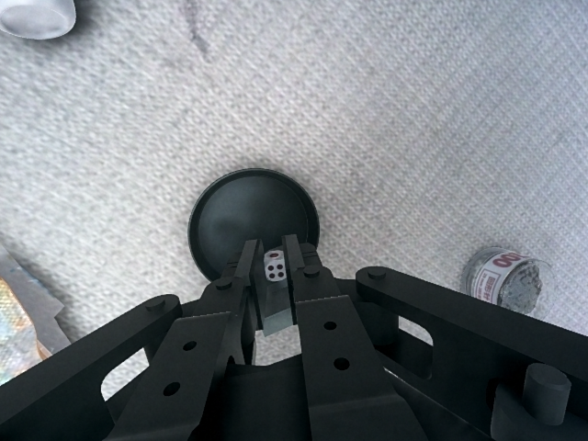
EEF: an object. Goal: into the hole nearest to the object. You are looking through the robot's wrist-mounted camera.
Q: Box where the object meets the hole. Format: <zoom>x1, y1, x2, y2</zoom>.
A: <zoom>220, 220, 320, 320</zoom>
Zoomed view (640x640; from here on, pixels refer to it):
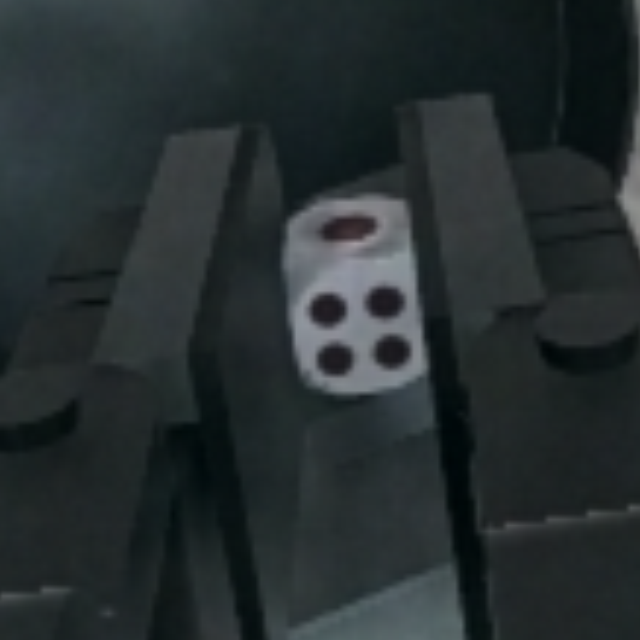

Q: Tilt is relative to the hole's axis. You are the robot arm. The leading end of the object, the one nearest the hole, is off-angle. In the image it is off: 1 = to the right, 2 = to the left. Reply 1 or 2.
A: 2

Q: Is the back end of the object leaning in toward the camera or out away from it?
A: away

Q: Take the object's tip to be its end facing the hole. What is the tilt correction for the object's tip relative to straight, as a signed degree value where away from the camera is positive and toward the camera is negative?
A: +9°

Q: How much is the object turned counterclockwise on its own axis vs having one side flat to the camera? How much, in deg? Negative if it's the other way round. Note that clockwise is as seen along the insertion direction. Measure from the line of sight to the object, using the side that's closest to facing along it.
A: -3

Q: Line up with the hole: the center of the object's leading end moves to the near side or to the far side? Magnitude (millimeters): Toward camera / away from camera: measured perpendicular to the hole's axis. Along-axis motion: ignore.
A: 0.2 mm to the near side

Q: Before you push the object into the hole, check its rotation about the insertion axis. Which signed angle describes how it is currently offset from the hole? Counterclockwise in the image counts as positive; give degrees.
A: -13°

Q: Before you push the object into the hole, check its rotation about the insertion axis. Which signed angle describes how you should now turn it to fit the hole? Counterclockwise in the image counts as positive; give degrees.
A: +13°

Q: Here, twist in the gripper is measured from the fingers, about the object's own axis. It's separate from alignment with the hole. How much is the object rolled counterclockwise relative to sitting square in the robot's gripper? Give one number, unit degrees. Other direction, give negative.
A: 0

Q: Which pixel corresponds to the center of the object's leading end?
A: [368, 355]

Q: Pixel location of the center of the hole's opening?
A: [379, 385]

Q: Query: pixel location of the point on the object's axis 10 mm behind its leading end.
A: [350, 239]

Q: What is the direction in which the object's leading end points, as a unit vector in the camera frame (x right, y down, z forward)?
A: [0.11, 0.93, 0.35]

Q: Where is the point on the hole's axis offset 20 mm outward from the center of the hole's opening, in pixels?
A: [313, 180]

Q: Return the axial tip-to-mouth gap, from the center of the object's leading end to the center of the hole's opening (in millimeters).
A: 3.0

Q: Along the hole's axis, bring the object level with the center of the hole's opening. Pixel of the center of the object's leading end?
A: [377, 384]

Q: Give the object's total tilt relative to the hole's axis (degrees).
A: 12
